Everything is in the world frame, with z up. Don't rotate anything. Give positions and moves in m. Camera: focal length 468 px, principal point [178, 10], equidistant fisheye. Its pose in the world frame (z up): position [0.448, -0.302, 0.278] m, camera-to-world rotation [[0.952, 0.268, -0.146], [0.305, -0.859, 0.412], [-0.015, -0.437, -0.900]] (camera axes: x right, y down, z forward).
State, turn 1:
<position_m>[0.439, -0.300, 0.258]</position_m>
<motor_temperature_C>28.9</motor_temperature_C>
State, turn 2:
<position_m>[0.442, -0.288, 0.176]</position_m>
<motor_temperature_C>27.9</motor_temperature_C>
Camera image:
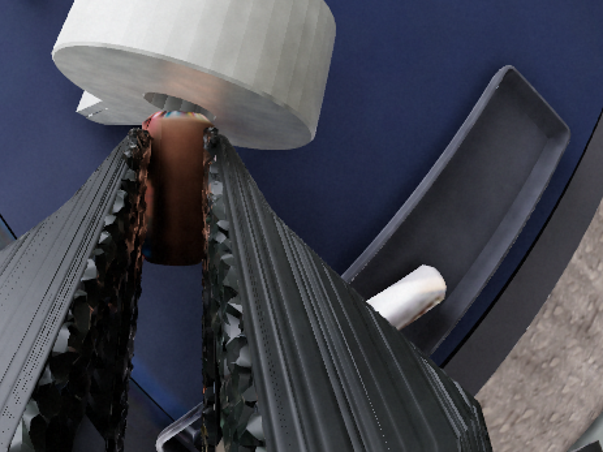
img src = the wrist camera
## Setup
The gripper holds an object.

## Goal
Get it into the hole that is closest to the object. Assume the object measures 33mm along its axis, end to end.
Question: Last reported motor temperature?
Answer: 27.9 C

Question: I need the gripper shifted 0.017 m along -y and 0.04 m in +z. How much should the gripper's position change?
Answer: [0.000, -0.017, 0.040]

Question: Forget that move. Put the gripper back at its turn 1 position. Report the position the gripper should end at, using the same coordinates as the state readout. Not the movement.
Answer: [0.439, -0.300, 0.258]
